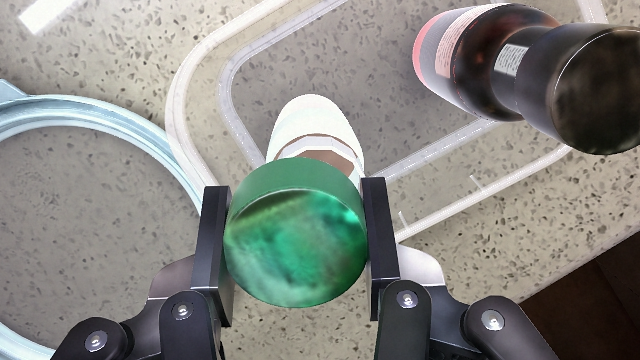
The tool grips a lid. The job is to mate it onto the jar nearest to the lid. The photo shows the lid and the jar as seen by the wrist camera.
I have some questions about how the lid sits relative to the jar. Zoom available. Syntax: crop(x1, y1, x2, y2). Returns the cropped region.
crop(140, 50, 430, 340)
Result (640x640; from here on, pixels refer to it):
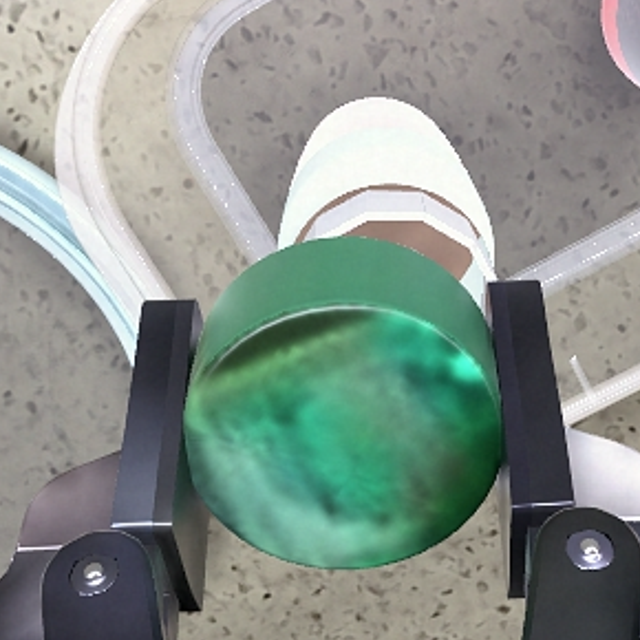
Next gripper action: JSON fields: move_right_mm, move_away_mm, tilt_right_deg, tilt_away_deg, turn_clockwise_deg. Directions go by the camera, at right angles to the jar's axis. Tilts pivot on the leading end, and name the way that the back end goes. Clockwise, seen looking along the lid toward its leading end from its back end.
{"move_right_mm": 7.3, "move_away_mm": 2.5, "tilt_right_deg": 1, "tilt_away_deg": -11, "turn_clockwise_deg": 0}
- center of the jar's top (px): [393, 316]
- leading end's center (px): [346, 371]
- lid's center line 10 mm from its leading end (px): [345, 413]
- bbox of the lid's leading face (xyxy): [197, 235, 493, 490]
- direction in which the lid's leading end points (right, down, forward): [-0.02, -0.48, 0.88]
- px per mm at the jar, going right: 6.1
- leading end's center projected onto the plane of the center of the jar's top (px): [348, 303]
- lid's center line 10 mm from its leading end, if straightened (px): [345, 400]
